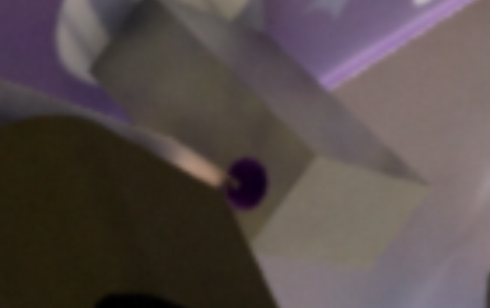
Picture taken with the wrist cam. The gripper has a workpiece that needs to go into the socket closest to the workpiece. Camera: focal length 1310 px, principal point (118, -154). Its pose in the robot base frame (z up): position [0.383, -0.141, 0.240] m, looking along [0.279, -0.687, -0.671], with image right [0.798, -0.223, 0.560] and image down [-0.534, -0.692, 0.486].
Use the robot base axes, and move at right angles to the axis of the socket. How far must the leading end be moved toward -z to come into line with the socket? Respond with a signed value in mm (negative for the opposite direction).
0.4
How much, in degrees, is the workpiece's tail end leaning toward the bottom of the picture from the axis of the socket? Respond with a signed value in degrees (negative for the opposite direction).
-3
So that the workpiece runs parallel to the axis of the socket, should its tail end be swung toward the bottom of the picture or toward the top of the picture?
down
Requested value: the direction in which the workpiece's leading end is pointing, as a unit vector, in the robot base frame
[0.49, -0.87, 0.04]
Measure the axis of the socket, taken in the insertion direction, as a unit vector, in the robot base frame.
[0.52, -0.85, 0.00]
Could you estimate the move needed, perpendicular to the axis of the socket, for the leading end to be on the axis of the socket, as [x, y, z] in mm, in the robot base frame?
[0.2, 0.1, -0.4]
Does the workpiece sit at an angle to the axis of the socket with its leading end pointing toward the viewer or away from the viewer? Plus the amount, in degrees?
1° toward
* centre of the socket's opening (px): (245, 183)
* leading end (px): (237, 184)
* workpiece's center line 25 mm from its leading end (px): (152, 156)
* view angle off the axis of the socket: 33°
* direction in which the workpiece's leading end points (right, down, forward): [0.61, 0.36, 0.71]
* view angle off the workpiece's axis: 34°
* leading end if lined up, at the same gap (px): (236, 181)
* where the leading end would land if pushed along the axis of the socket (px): (246, 186)
